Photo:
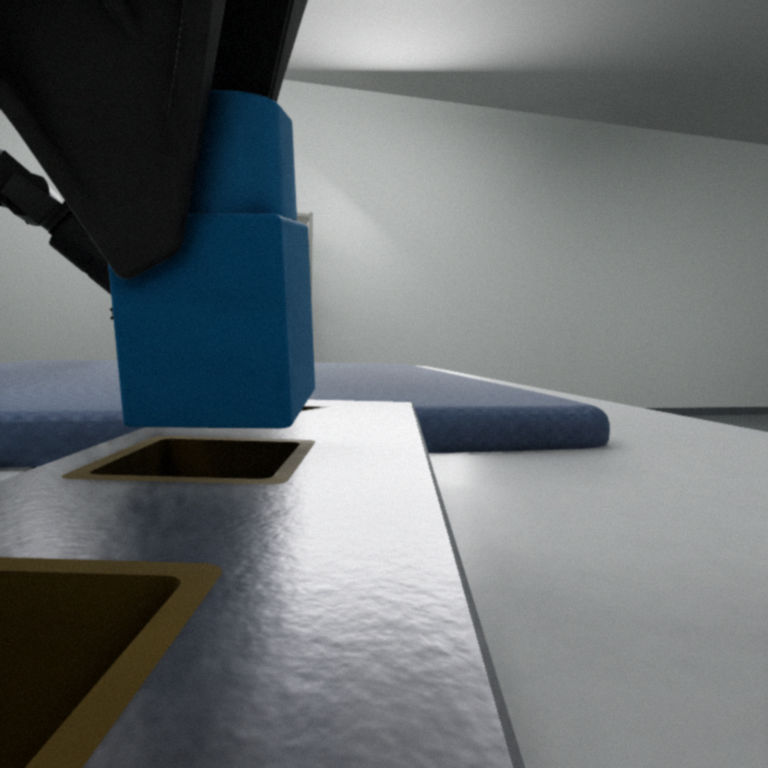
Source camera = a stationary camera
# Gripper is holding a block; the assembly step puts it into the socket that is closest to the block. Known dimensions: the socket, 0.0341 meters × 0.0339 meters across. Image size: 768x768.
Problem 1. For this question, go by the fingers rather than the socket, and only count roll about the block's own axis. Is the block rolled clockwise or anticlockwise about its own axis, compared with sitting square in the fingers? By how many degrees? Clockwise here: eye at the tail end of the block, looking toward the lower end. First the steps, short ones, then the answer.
Across its lower end, its midline runs from (157, 404) to (305, 405)
Square in the fingers, that would run from (157, 404) to (305, 405)
So it's rolled about 0°
=> 0 deg
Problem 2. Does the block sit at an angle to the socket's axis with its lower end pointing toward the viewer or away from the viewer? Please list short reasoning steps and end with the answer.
If it were straight, the block would be seen about 83° from end-on
It's seen about 75° from end-on
Its tail end leans 83 - 75 = 8° toward the viewer, so its lower end points away from the viewer
=> Away
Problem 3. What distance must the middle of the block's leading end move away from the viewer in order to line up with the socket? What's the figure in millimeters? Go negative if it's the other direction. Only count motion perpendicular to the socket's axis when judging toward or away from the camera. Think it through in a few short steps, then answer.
Lower end at (230, 405), socket at (208, 455)
Gap along the axis ≈ 10.6 mm
Pushed straight in, it lands at (231, 453)
Its miss has a component of 1.7 px away from the viewer
Scale that way ≈ 1.01 px/mm
Offset = 1.7 / 1.01 = 1.7 mm
=> -1.7
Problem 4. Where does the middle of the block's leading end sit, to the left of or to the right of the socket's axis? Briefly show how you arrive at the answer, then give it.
Lower end at (230, 405), socket at (208, 455)
Gap along the axis ≈ 10.6 mm
Pushed straight in, it lands at (231, 453)
Its miss has a component of 22.1 px to the right
Scale that way ≈ 4.84 px/mm
Offset = 22.1 / 4.84 = 4.6 mm
=> Right
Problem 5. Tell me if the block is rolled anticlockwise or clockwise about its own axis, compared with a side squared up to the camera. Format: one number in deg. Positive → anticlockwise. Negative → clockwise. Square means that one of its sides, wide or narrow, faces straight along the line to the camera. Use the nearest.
-18
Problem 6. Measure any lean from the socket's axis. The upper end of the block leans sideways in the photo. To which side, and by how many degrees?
Left, 4°
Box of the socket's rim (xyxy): [84, 438, 301, 479]
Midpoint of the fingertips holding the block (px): (193, 263)
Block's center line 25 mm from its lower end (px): (223, 288)
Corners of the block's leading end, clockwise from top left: (119, 427), (185, 386), (316, 387), (290, 429)
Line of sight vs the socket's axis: 77 deg
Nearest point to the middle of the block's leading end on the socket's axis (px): (208, 406)
